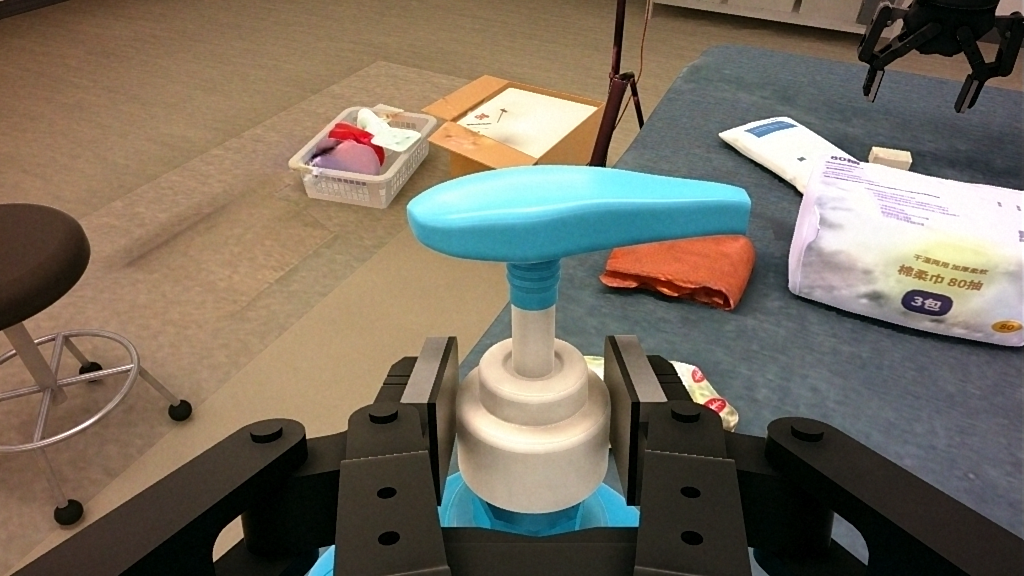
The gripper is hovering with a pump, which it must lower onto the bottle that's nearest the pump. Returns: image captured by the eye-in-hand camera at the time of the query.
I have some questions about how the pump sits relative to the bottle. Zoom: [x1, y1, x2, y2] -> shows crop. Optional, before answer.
[190, 46, 720, 576]
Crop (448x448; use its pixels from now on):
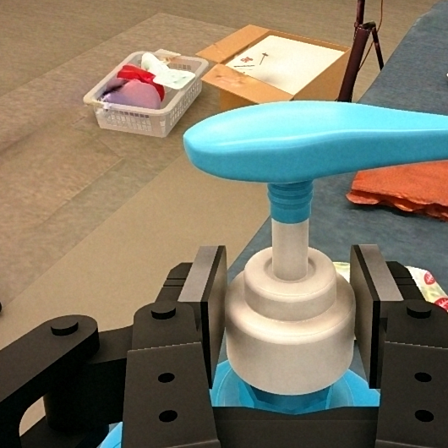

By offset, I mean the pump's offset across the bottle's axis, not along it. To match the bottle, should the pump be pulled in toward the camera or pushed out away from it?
Pushed out

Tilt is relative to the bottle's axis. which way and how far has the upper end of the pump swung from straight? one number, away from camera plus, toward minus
+10°

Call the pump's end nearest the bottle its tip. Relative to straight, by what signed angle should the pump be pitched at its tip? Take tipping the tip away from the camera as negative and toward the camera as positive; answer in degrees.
-10°
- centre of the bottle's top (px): [287, 369]
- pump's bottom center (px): [289, 346]
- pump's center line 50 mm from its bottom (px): [290, 188]
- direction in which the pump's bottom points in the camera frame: [0.01, 0.87, 0.48]
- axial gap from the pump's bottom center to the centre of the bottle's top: 18 mm
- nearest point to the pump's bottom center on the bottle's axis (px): [288, 333]
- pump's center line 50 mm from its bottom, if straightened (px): [296, 209]
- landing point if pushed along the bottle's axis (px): [288, 382]
